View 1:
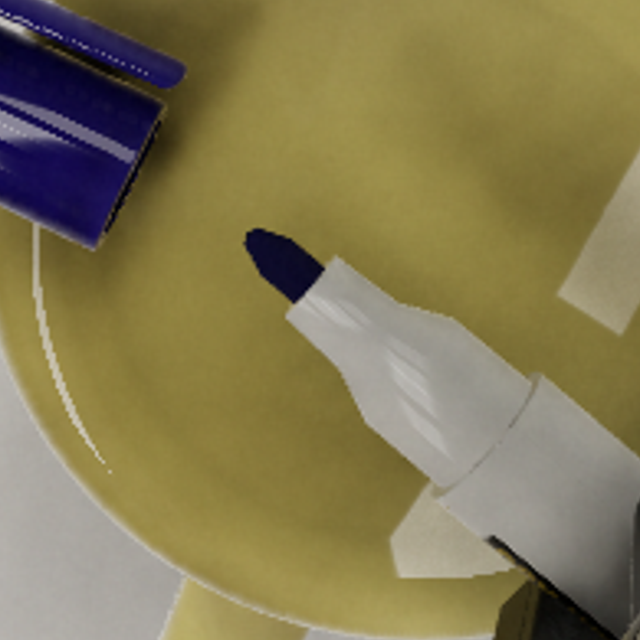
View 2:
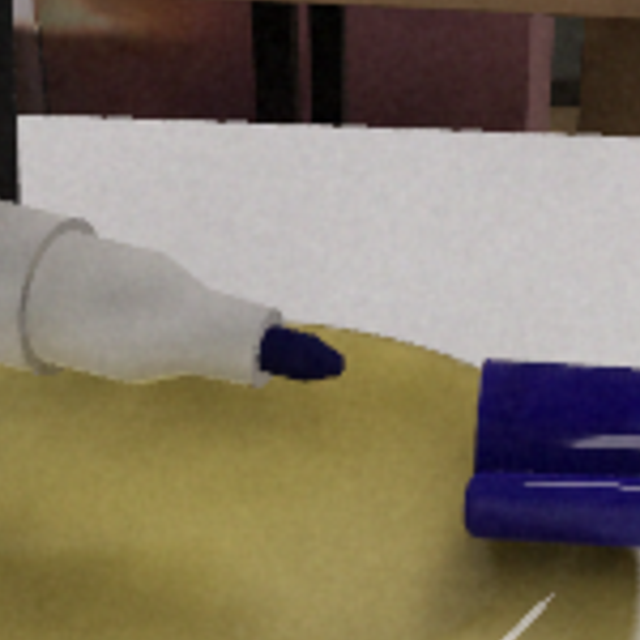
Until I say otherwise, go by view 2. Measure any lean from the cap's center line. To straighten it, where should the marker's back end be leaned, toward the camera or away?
It should be leaned toward the camera.

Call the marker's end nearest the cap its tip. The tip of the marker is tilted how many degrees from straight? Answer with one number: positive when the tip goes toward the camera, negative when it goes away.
+10°

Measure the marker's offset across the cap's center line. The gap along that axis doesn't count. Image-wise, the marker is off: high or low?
High

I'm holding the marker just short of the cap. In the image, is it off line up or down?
up

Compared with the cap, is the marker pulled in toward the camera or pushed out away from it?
Pulled in

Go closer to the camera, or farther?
Farther.

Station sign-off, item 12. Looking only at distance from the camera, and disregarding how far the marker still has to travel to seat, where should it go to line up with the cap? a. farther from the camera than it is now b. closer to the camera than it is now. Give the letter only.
a

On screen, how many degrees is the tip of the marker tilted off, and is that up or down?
11°, down

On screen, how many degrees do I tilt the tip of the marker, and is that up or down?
11°, up

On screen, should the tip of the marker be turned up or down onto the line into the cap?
up
